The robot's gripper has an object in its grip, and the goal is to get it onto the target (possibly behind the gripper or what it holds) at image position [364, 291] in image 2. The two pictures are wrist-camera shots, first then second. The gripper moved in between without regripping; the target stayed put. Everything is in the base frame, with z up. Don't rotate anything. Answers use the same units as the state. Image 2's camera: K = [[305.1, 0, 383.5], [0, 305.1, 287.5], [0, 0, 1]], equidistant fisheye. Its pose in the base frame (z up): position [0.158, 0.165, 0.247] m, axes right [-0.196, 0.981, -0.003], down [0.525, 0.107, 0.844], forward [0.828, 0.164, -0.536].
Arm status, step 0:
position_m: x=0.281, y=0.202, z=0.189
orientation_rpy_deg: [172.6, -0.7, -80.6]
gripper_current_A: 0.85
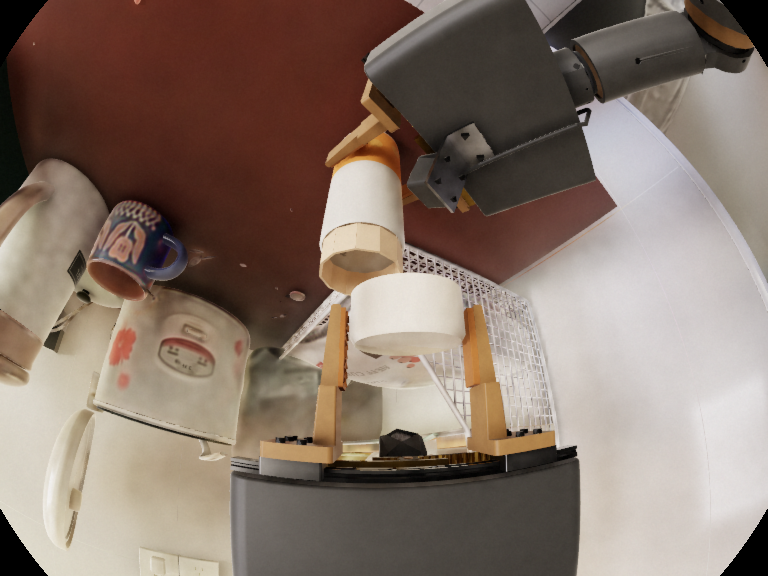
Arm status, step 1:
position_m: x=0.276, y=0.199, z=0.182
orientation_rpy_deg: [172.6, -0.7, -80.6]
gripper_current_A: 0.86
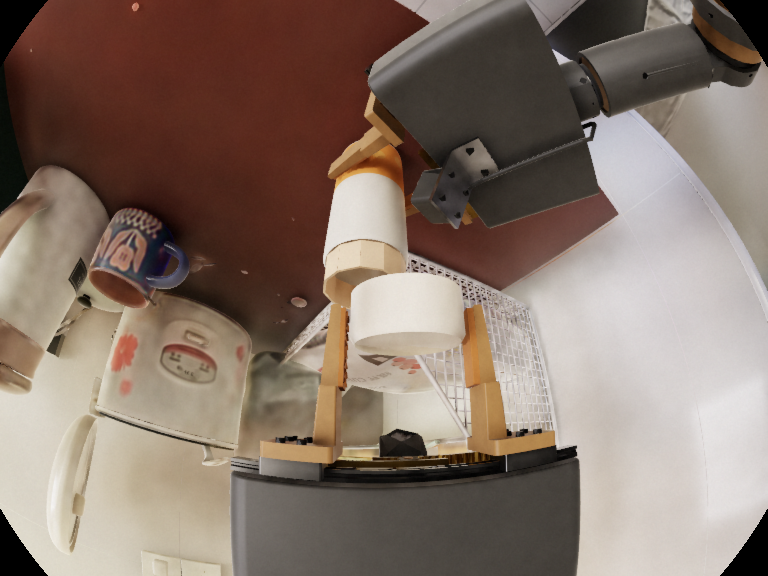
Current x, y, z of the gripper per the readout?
x=0.276, y=0.199, z=0.182

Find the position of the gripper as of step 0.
x=0.281, y=0.202, z=0.189

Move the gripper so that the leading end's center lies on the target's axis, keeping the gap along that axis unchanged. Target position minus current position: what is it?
x=0.028, y=-0.017, z=0.000
